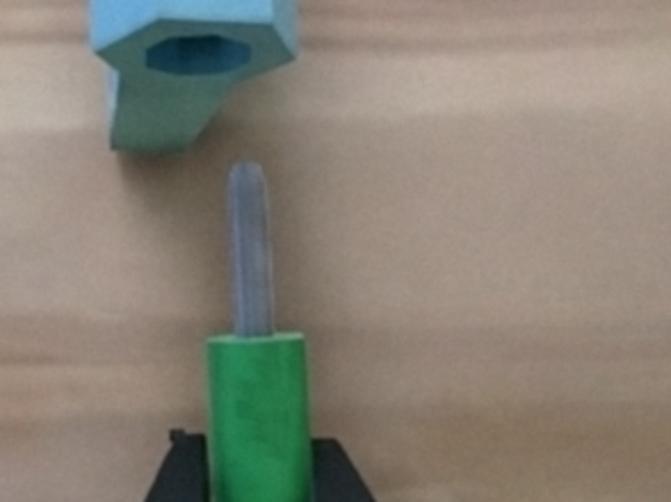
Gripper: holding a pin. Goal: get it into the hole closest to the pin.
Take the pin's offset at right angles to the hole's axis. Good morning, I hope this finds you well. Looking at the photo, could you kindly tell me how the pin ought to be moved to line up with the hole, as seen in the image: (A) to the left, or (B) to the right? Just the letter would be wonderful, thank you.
A
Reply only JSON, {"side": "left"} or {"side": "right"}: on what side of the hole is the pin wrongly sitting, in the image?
{"side": "right"}
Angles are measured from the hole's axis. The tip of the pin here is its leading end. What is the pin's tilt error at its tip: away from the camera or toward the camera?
The tip is off by 7° toward the camera.
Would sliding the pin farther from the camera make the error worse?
Yes
